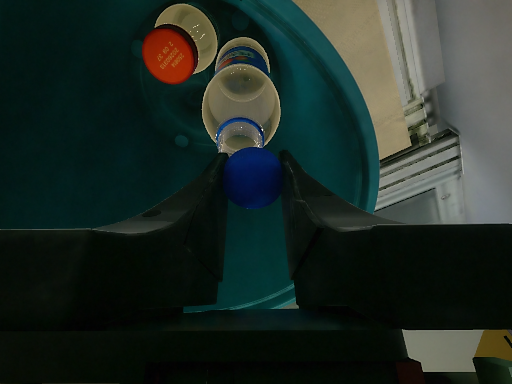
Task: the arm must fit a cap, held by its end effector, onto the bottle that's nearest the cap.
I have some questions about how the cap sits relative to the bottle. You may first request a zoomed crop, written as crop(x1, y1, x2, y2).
crop(210, 90, 320, 200)
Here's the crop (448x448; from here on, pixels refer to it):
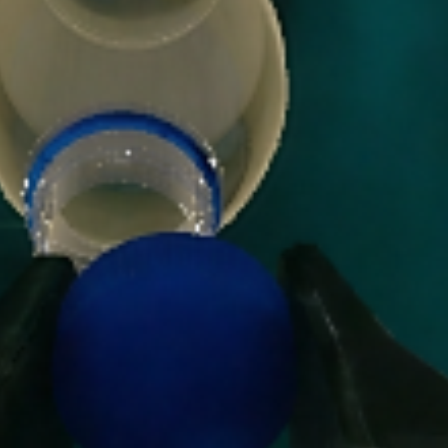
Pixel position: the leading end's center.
(175, 339)
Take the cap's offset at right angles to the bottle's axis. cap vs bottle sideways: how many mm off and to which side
7.3 mm, right
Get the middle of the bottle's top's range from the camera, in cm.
15.5 cm
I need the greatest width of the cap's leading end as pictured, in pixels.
236
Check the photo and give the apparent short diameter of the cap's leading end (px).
203
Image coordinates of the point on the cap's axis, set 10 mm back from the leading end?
(175, 381)
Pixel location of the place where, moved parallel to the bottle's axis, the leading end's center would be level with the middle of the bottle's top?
(171, 250)
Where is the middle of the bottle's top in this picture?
(122, 250)
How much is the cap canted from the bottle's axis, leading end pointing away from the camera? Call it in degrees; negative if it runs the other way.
+4
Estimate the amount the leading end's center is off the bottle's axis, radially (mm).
7.3
